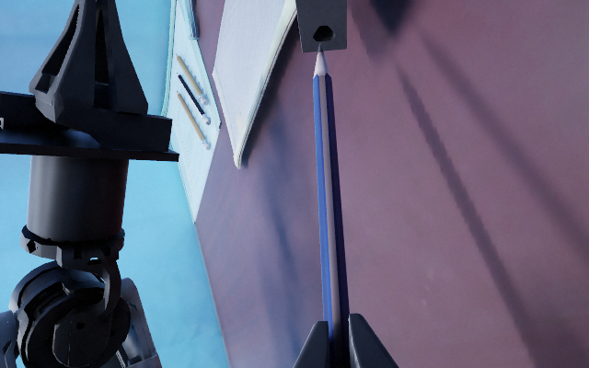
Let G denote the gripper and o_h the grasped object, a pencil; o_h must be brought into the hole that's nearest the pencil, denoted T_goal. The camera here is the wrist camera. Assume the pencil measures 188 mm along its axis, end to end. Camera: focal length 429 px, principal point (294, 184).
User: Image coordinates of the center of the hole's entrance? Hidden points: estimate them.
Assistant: (324, 34)
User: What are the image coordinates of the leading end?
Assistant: (320, 43)
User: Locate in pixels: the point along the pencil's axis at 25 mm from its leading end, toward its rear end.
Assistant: (322, 91)
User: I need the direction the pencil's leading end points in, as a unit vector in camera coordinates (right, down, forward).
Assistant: [-0.01, -0.86, 0.50]
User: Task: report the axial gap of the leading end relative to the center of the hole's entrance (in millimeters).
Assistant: 7.0
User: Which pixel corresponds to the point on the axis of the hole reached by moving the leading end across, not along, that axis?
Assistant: (324, 47)
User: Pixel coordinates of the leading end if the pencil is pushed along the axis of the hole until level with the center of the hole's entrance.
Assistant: (319, 30)
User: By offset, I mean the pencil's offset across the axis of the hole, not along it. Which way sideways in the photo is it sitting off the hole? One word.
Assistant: left
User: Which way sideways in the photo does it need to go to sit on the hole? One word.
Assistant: right
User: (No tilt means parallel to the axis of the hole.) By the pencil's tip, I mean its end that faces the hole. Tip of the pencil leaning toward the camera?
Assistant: No
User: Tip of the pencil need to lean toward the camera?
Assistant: Yes
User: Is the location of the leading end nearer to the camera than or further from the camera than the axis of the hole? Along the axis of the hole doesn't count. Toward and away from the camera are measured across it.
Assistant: Nearer
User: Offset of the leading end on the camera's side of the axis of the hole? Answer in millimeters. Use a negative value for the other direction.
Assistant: 2.4
